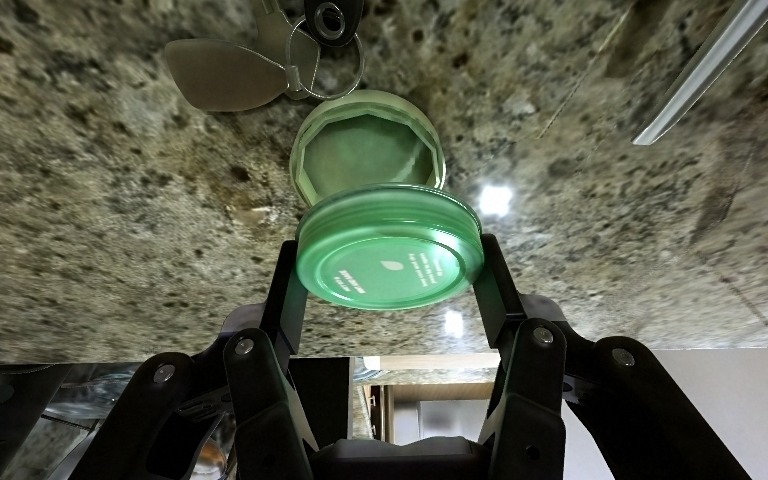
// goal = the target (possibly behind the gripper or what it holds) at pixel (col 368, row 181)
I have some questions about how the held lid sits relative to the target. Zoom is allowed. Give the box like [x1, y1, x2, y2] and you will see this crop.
[220, 70, 520, 370]
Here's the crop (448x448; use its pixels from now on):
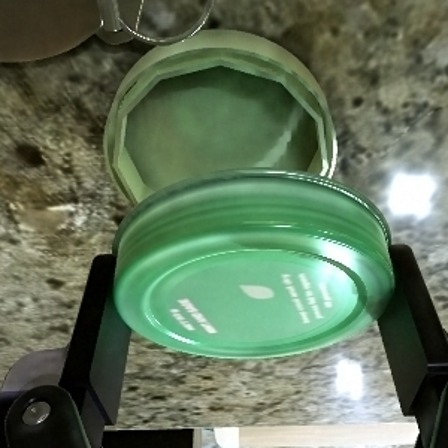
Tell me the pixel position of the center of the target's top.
[221, 167]
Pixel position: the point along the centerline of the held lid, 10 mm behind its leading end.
[253, 295]
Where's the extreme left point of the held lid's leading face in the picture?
[116, 265]
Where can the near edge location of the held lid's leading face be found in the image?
[256, 164]
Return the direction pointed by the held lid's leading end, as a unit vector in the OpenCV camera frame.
[-0.03, -0.83, 0.56]
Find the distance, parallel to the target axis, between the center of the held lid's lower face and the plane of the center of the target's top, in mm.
28 mm
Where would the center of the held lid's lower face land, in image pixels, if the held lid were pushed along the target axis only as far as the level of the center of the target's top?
[249, 195]
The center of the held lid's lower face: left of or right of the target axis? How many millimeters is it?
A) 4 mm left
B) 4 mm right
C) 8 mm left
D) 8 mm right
D
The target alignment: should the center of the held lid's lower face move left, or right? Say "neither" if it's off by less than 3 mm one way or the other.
Left
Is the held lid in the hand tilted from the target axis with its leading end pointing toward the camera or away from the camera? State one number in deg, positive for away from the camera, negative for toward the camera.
-9
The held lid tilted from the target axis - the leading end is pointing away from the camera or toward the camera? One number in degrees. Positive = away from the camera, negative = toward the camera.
-9
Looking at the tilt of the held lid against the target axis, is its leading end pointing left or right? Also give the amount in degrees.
Left, 1 degree
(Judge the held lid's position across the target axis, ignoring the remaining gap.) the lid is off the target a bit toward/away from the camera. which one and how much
away, 11 mm
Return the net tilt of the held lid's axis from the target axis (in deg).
9 degrees
